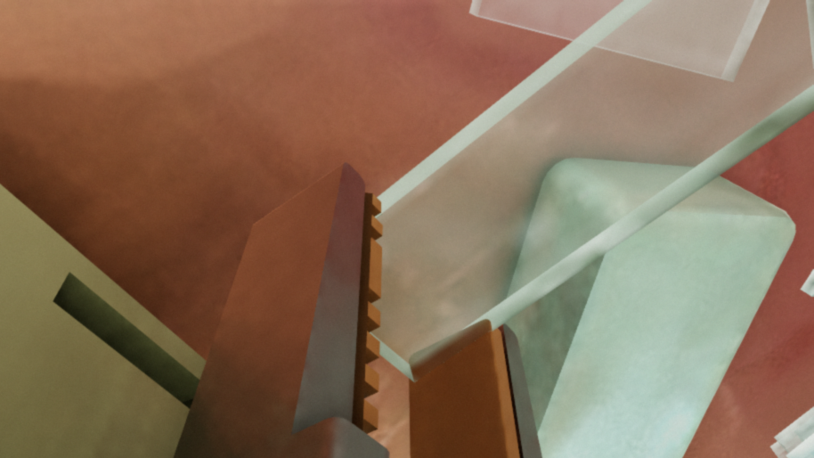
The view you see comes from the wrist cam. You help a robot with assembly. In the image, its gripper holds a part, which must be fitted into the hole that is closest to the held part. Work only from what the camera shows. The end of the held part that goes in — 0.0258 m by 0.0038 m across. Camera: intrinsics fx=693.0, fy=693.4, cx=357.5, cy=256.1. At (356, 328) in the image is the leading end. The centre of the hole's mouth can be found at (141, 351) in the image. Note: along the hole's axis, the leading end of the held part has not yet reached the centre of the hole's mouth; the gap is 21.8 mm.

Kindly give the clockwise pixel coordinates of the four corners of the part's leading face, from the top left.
(290, 266), (410, 365), (416, 383), (292, 283)

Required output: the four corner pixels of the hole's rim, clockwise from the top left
(69, 271), (214, 391), (205, 421), (52, 301)

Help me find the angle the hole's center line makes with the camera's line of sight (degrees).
46°

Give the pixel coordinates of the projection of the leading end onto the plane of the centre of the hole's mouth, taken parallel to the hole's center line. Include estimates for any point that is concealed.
(234, 370)

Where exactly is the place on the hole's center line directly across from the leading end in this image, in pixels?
(274, 298)

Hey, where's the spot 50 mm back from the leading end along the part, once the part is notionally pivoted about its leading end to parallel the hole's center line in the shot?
(755, 189)

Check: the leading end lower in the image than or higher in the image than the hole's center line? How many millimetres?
lower, 7 mm

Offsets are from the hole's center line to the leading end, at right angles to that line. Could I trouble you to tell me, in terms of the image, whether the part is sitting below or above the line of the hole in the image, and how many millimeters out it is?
Below, 7 mm

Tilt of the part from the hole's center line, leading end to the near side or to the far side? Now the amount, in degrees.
near side, 8°

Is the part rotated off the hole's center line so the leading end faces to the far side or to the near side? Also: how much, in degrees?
near side, 8°

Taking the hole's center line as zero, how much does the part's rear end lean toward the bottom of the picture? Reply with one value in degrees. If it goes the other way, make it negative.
-16

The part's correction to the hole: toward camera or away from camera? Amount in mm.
Toward camera, 17 mm.

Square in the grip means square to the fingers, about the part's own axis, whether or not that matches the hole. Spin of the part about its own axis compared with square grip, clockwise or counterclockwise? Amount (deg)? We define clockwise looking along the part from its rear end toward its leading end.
counterclockwise, 1°
